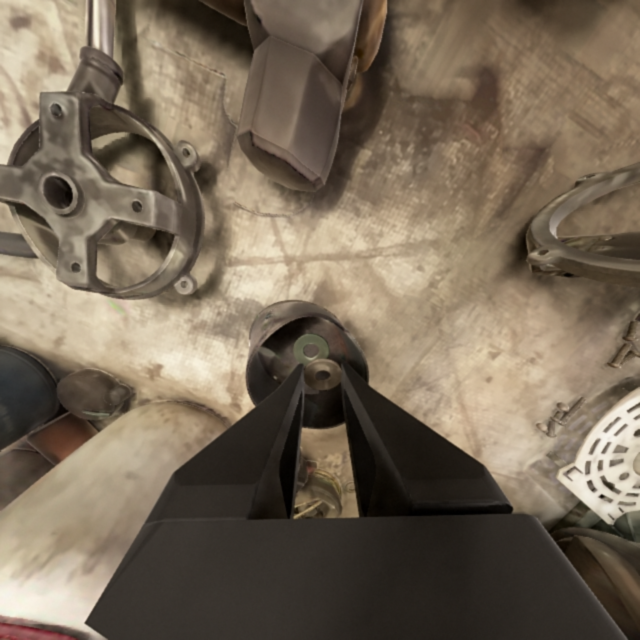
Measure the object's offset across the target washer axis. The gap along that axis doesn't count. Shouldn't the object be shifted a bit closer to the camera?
Yes

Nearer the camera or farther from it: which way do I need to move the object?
Nearer the camera.

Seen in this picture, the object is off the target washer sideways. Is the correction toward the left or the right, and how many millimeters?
Toward the left, 7.8 mm

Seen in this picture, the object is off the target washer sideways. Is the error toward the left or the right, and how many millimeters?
Toward the right, 7.8 mm

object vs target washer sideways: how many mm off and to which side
7.8 mm, right

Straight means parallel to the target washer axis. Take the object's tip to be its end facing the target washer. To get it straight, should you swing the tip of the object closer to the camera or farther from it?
farther

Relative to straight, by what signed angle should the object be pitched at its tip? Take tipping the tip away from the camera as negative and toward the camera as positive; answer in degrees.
-12°

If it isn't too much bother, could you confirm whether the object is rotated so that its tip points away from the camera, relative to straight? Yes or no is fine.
No
